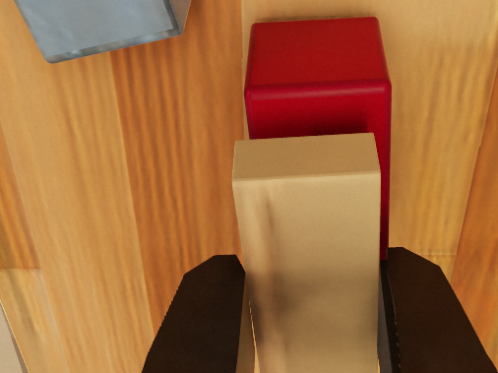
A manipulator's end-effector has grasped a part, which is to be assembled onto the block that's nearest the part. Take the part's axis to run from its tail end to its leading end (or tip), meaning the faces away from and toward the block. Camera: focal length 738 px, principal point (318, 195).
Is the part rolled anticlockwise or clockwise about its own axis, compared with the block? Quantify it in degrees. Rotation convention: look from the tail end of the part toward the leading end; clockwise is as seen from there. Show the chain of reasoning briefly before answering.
Across its leading end, its midline runs from (251, 255) to (372, 248)
Matched to the block, that would run from (251, 256) to (372, 248)
So it's rolled about 0°
So: 0 deg
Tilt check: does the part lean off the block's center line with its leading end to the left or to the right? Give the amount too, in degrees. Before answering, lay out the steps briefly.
Leading end at (311, 252)
10 mm back along its center line: (313, 287)
If it were straight, that would be at (312, 287)
The difference has a component of 0.8 px to the right
At about 5.06 px/mm, that's 0.8 / 5.06 = 0.2 mm
Its tail end leans asin(0.2 / 10) = 1° that way, so its leading end points to the left
So: Left, 1 deg
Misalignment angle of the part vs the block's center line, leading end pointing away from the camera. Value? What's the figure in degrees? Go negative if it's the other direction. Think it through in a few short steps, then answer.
If it were straight, the part would be seen about 43° from end-on
It's seen about 44° from end-on
Its tail end leans 44 - 43 = 1° further from the camera, so its leading end points nearer to the camera
So: -1
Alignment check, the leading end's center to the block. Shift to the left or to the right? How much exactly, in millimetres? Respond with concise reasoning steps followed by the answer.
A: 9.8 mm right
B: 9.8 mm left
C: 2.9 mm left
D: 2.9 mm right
Leading end at (311, 252), block at (323, 208)
Gap along the axis ≈ 10.6 mm
Pushed straight on, it lands at (311, 219)
Its miss has a component of 13.1 px to the left
Scale that way ≈ 4.58 px/mm
Offset = 13.1 / 4.58 = 2.9 mm
So: D
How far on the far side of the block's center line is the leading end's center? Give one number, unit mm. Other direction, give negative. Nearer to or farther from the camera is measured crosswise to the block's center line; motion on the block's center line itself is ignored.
2.9
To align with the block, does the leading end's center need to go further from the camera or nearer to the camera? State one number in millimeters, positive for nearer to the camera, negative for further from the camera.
2.9
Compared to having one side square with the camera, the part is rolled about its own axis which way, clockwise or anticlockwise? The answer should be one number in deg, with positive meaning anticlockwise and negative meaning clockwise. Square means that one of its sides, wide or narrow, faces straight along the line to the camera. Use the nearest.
1
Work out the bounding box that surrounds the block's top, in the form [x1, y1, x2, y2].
[241, 83, 393, 306]
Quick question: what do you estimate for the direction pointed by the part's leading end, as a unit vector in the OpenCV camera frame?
[-0.04, -0.63, 0.77]
